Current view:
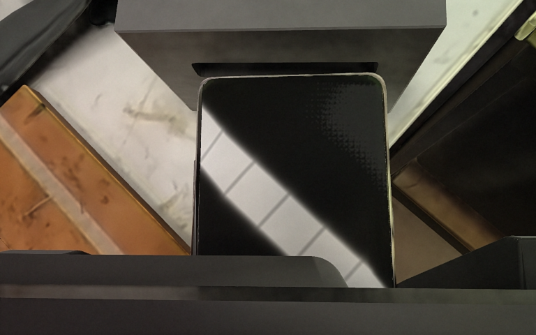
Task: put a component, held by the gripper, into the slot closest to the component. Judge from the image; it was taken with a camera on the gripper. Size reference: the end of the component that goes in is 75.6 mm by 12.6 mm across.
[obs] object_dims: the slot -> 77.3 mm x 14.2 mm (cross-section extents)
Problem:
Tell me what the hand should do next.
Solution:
Tilt the component's rear end 3° left, pivoting on its leading end. Twist it 2° counterclockwise, as seen from its rear end. Move the component 3 mm left and 3 mm farther from the camera. Then guide it straight in.
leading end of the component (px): (288, 78)
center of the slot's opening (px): (282, 70)
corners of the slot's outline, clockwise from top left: (189, 62), (379, 62), (373, 77), (199, 77)
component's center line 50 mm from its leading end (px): (290, 199)
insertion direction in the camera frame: [0.06, -0.98, 0.18]
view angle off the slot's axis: 64°
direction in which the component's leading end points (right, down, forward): [0.00, -0.99, 0.16]
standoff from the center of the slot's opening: 5 mm
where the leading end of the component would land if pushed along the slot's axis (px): (289, 67)
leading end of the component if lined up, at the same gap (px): (282, 80)
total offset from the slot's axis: 4 mm
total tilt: 3°
